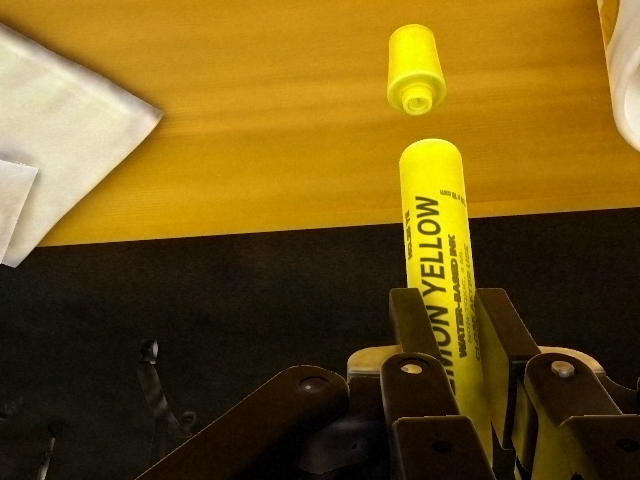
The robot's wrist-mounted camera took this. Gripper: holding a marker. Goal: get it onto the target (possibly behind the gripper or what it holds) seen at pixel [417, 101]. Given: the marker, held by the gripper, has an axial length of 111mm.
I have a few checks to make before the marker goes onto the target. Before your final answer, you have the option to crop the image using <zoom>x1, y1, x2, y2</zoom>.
<zoom>330, 50, 520, 240</zoom>
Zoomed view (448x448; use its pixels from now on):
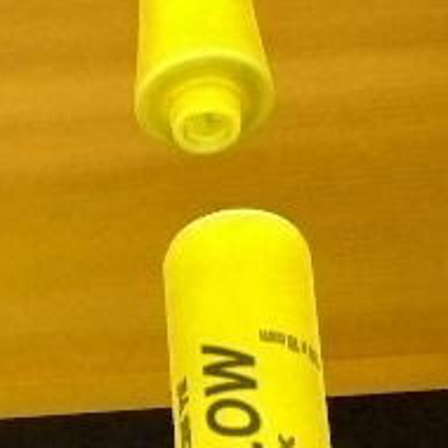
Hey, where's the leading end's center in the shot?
(235, 254)
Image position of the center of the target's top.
(206, 122)
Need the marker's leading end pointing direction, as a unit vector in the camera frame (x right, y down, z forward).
[0.02, -0.83, 0.56]
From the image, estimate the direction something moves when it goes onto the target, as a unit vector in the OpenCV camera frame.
[0.01, -0.82, 0.57]
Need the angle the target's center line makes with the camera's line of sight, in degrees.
44.8°
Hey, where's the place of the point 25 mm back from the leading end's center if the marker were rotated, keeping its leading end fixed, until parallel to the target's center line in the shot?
(252, 415)
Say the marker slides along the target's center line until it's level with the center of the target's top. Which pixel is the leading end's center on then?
(222, 134)
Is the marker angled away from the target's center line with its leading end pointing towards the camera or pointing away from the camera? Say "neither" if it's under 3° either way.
neither
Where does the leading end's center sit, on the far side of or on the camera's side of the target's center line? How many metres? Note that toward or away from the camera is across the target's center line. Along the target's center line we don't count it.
far side, 0.0026 m
